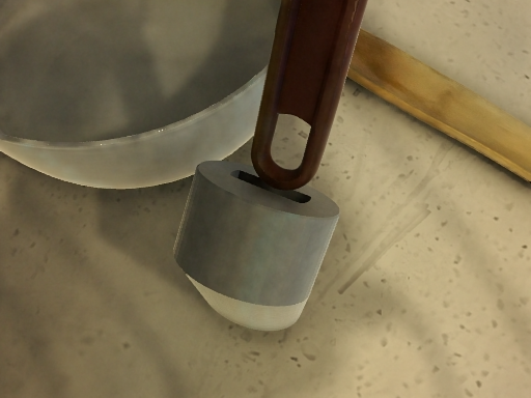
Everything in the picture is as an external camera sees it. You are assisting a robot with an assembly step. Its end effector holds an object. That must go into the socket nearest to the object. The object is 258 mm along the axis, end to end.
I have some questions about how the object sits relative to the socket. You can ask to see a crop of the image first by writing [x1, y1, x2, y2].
[170, 0, 470, 300]
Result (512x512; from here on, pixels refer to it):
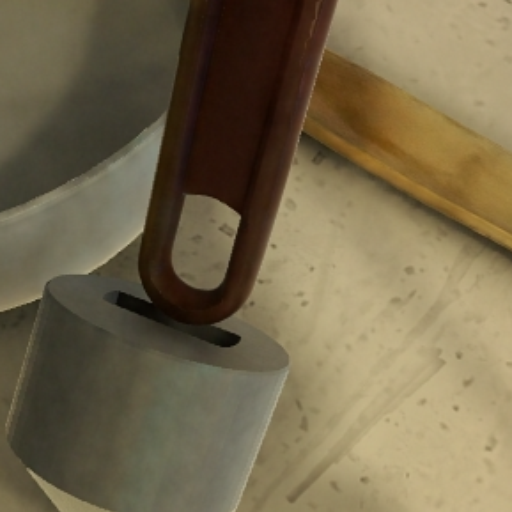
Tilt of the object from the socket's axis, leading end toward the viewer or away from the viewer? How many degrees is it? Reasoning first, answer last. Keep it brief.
If it were straight, the object would be seen about 77° from end-on
It's seen about 63° from end-on
Its tail end leans 77 - 63 = 14° toward the viewer, so its leading end points away from the viewer
Answer: Away, 14 degrees
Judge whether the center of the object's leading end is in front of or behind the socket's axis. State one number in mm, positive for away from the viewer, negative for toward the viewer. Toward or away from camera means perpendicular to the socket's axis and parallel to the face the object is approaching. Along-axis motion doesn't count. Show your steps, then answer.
Leading end at (183, 319), socket at (170, 318)
Gap along the axis ≈ 1.4 mm
Pushed straight in, it lands at (181, 326)
Its miss has a component of 4.3 px toward the viewer
Scale that way ≈ 1.33 px/mm
Offset = 4.3 / 1.33 = 3.2 mm
Answer: -3.2
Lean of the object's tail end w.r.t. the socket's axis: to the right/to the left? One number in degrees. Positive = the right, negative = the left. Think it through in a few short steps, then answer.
Leading end at (183, 319)
30 mm back along its center line: (226, 155)
If it were straight, that would be at (239, 152)
The difference has a component of 11.8 px to the left
At about 6.16 px/mm, that's 11.8 / 6.16 = 1.9 mm
Its tail end leans asin(1.9 / 30) = 4° that way, so its leading end points to the right
Answer: -4
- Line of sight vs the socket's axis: 76 degrees
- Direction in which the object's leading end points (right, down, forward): [-0.21, 0.85, 0.48]
